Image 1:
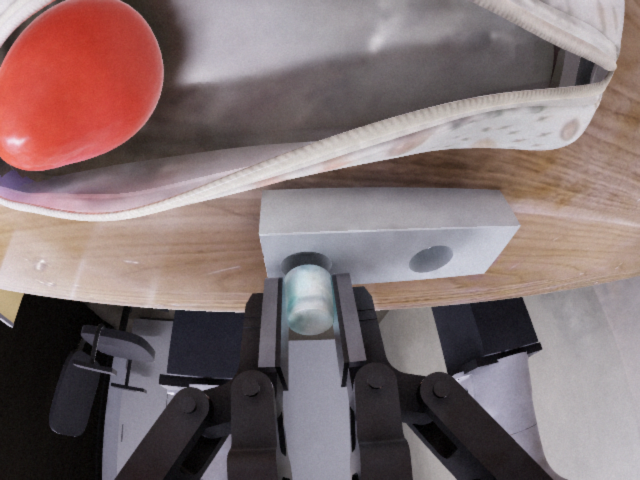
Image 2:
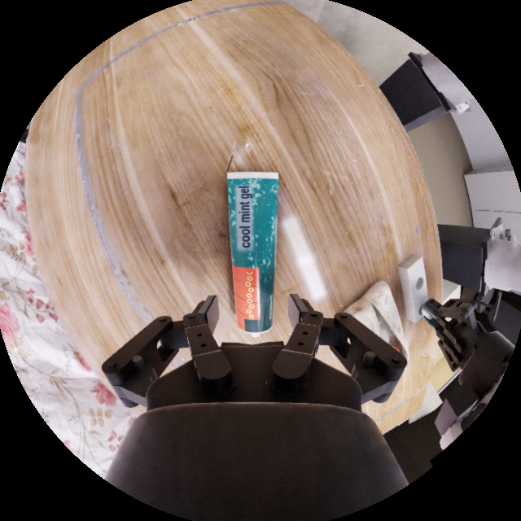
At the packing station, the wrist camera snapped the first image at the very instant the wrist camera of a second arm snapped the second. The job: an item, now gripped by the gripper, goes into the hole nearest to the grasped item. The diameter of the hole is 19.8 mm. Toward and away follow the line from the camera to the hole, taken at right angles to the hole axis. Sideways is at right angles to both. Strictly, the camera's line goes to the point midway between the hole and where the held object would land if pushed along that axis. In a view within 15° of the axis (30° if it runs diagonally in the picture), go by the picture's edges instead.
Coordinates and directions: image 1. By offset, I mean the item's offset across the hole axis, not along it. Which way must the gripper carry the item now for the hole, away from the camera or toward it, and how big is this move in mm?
Toward the camera, 4 mm.
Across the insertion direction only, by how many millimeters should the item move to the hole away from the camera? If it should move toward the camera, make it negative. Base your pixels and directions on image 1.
-4 mm
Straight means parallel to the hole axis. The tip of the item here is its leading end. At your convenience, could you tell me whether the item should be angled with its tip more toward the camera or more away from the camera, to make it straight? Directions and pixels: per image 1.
Toward
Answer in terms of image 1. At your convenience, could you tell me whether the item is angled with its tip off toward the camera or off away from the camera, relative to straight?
Away
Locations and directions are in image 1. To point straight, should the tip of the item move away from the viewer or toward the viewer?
toward
